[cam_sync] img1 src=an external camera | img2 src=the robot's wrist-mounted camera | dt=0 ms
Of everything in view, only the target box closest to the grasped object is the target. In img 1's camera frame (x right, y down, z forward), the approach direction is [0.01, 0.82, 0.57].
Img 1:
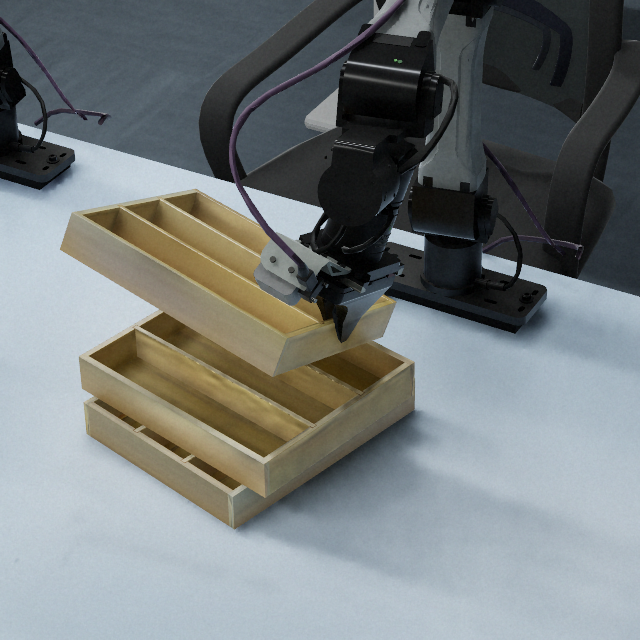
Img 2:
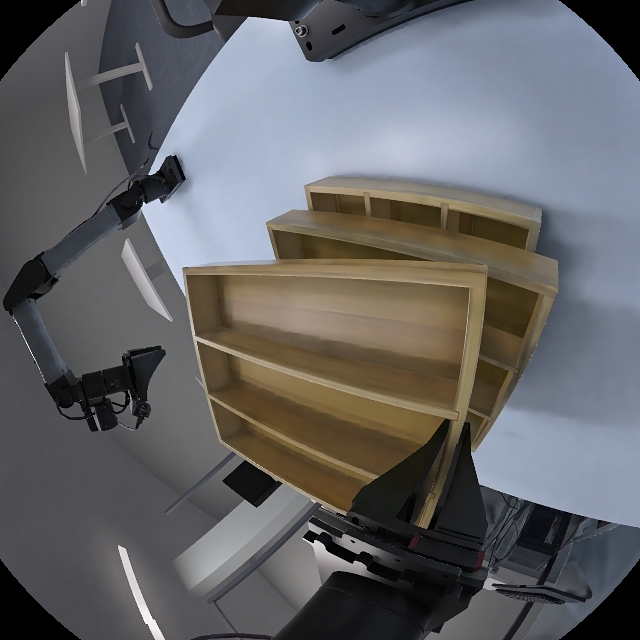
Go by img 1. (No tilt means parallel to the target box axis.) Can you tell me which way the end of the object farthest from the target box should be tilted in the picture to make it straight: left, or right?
Left
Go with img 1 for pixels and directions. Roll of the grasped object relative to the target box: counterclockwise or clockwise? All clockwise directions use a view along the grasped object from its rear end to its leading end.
counterclockwise
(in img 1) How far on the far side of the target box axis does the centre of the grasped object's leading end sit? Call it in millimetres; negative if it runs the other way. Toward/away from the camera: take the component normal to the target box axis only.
15
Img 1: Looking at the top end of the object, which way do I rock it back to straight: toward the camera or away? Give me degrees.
Toward the camera, 11.2°
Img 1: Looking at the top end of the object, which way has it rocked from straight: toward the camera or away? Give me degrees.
Away from the camera, 11.2°
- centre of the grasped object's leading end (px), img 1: (224, 294)
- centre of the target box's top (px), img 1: (246, 359)
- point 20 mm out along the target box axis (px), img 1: (245, 342)
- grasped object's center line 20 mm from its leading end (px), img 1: (231, 276)
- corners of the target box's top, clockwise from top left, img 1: (77, 356), (230, 267), (415, 361), (264, 464)
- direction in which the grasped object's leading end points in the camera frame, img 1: [-0.34, 0.87, 0.36]
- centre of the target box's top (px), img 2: (380, 345)
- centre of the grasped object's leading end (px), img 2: (314, 384)
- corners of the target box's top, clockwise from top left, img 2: (264, 222), (559, 288), (474, 453), (306, 364)
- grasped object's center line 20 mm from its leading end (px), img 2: (300, 394)
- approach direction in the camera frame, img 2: [0.65, -0.56, 0.51]
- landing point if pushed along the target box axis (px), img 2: (360, 338)
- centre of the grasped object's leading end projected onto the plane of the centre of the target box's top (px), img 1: (227, 351)
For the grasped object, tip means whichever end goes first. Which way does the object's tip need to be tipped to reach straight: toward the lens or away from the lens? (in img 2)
Toward the lens, by 23.0°.
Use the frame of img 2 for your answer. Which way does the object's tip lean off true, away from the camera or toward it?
Away
